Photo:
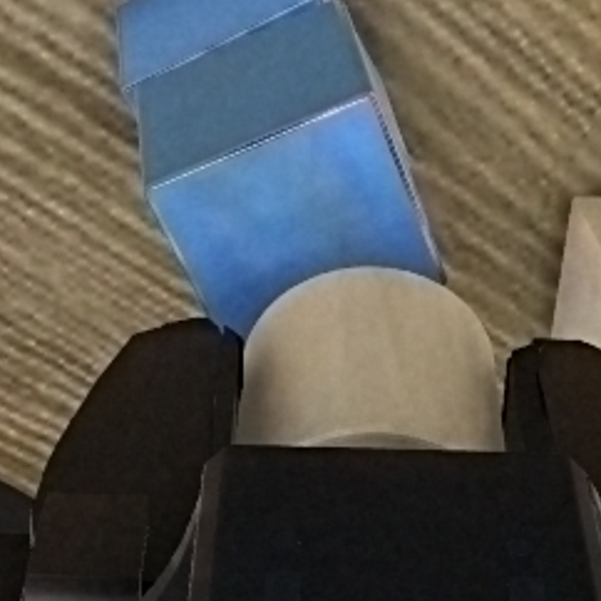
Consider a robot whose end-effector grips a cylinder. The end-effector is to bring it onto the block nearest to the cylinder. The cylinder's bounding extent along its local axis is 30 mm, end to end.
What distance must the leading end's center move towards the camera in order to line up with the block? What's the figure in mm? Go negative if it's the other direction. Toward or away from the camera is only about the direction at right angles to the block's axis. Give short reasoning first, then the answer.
Leading end at x=368, y=371, block at x=302, y=238
Gap along the axis ≈ 16.7 mm
Pushed straight on, it lands at x=349, y=296
Its miss has a component of 66.9 px farther from the camera
Scale that way ≈ 6.96 px/mm
Offset = 66.9 / 6.96 = 9.6 mm
So: 9.6

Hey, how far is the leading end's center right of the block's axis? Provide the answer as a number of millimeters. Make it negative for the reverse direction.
4.0

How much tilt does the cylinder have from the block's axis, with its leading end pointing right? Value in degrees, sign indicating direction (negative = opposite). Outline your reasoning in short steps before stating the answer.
Leading end at x=368, y=371
10 mm back along its center line: x=369, y=423
If it were straight, that would be at x=380, y=421
The difference has a component of 11.7 px left
At about 8.97 px/mm, that's 11.7 / 8.97 = 1.3 mm
Its tail end leans asin(1.3 / 10) = 7° that way, so its leading end points right
So: 7
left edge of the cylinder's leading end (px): x=244, y=390
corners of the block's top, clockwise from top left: x=137, y=187, x=373, y=90, x=456, y=286, x=236, y=375
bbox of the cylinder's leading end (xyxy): [241, 264, 494, 469]
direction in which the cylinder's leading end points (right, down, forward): [-0.02, -0.55, 0.84]
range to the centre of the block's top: 22.0 cm
